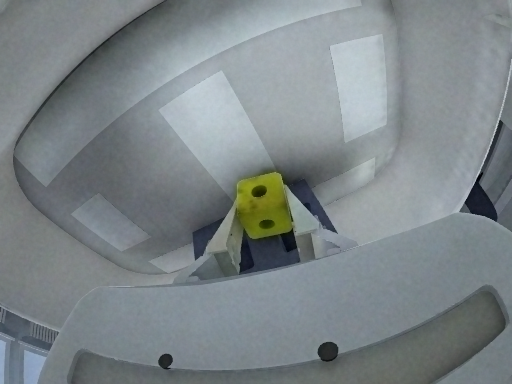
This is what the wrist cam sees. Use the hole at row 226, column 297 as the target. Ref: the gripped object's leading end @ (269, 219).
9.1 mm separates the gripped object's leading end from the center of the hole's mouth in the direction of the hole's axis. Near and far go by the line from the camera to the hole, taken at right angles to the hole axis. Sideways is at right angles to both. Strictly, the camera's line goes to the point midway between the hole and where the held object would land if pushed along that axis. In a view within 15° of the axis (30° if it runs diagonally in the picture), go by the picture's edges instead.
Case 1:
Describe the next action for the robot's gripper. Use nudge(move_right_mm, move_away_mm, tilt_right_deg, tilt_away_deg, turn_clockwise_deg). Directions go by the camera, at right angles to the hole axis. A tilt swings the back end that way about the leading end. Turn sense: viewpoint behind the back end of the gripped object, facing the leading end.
nudge(17.2, -13.6, -7, 0, -11)
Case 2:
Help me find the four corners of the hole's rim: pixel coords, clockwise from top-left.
(271, 219), (308, 201), (326, 233), (284, 253)
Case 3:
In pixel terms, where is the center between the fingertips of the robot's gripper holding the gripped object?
(264, 200)
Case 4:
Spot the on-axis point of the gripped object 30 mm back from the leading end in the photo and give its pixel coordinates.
(260, 195)
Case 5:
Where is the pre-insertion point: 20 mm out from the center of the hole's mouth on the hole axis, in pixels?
(291, 213)
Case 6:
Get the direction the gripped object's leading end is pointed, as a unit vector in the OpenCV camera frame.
[0.26, 0.66, 0.70]
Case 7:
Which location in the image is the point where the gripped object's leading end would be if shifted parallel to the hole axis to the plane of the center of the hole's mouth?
(273, 224)
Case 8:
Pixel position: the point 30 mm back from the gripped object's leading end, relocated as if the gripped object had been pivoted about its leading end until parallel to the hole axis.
(256, 197)
